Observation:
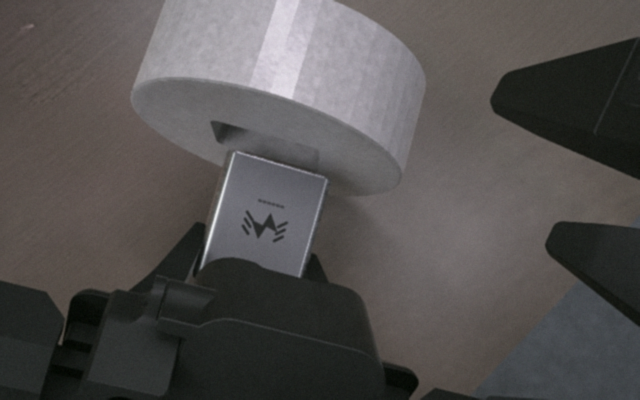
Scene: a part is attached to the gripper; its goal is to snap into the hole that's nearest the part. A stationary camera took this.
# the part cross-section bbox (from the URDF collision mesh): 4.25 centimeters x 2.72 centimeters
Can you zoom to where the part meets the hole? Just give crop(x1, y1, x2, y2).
crop(130, 60, 410, 340)
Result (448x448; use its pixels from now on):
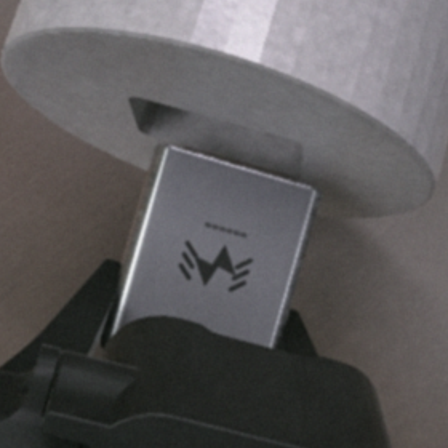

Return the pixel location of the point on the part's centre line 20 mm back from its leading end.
[216, 242]

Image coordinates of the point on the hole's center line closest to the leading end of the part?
[211, 155]

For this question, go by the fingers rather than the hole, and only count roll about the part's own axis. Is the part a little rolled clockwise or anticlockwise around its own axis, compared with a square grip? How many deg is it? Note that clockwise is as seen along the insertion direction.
1 degree anticlockwise

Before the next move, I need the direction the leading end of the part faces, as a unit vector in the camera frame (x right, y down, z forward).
[0.28, -0.96, 0.01]

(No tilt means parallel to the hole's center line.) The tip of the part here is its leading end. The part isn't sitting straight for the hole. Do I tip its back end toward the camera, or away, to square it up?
Toward

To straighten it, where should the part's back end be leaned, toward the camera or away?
It should be leaned toward the camera.

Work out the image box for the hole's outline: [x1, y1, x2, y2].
[126, 94, 303, 177]

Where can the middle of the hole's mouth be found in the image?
[217, 137]

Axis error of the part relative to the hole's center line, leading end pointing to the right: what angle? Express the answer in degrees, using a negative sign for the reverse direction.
-1

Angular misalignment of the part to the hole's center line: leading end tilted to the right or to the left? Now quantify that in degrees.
1 degree left

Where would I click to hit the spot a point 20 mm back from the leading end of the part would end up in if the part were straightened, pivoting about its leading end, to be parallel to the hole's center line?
[215, 240]

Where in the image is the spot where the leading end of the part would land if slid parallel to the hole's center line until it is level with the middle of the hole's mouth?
[243, 149]

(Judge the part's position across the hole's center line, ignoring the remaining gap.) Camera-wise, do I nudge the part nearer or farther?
nearer

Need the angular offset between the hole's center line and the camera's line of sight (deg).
73

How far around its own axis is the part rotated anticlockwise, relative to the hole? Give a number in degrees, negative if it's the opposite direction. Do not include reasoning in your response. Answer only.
-12

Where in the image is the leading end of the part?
[237, 166]

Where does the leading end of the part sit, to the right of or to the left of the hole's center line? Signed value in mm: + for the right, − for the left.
+7

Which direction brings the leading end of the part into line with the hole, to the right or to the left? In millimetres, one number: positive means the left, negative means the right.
+7
